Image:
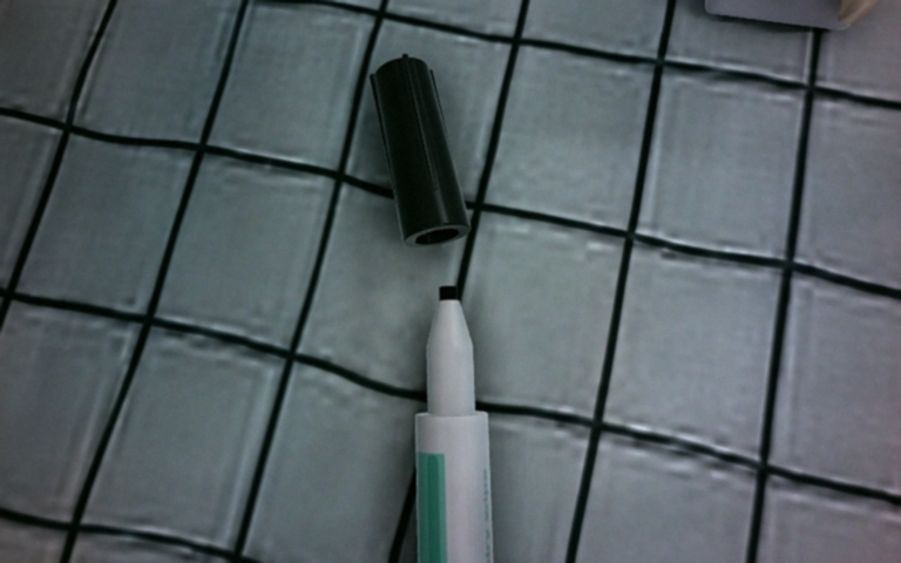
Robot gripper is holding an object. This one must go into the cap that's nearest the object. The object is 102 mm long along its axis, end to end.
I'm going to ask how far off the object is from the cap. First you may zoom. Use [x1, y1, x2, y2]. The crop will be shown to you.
[310, 140, 600, 430]
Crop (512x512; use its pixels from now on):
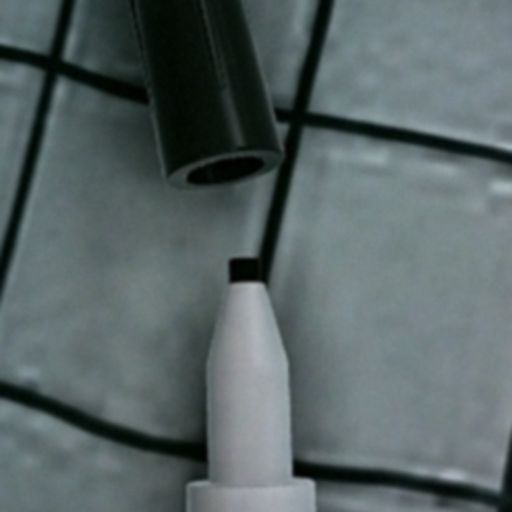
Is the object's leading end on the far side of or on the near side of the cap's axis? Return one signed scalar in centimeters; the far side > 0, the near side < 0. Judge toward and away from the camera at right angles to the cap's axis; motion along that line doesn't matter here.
-0.2
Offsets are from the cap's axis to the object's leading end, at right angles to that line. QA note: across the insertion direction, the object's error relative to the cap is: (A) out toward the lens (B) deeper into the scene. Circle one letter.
A
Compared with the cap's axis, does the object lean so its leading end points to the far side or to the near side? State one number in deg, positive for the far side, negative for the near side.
-2
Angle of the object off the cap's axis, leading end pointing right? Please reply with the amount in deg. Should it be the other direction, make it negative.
11
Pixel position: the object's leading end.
[244, 259]
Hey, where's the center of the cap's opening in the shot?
[225, 171]
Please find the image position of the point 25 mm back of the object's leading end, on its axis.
[250, 463]
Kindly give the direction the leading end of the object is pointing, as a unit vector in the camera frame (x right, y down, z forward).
[-0.03, -0.99, 0.16]
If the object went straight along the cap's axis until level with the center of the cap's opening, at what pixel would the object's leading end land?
[224, 167]
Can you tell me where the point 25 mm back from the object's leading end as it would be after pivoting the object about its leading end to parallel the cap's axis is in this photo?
[288, 458]
